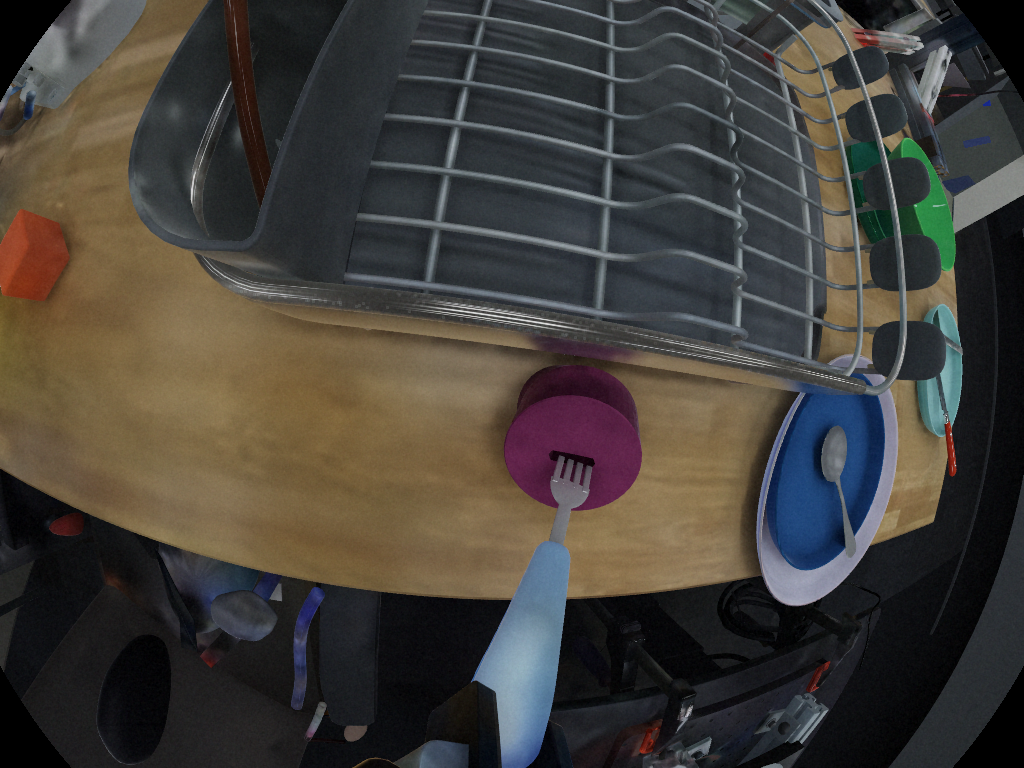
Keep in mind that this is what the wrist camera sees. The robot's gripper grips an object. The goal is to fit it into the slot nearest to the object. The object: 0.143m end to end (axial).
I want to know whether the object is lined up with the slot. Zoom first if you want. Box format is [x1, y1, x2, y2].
[530, 430, 670, 570]
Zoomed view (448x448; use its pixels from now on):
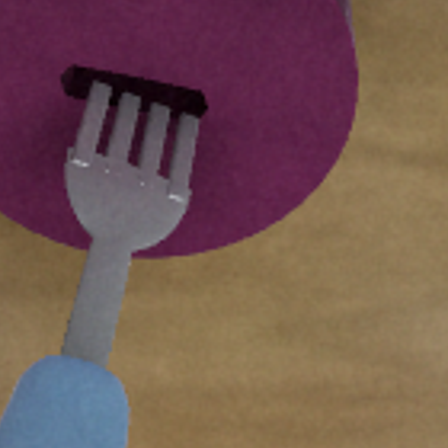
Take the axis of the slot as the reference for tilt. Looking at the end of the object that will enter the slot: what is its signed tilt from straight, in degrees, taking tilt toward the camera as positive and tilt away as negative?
3°
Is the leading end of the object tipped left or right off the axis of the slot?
right
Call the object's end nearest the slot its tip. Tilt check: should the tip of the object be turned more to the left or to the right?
left
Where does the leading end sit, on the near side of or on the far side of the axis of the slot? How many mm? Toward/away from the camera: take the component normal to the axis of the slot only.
0.5 mm to the far side
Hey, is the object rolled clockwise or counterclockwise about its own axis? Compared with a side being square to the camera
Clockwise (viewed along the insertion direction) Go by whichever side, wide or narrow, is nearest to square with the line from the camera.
clockwise
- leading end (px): (146, 101)
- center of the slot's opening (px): (133, 93)
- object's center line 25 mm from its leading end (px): (121, 209)
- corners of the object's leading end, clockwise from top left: (94, 78), (200, 116), (196, 123), (91, 85)
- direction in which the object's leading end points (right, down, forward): [0.26, -0.44, 0.86]
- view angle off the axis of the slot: 35 deg
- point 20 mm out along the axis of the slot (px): (120, 172)
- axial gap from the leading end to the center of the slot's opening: 0.8 mm
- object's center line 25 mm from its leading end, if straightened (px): (130, 203)
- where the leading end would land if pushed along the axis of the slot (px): (146, 98)
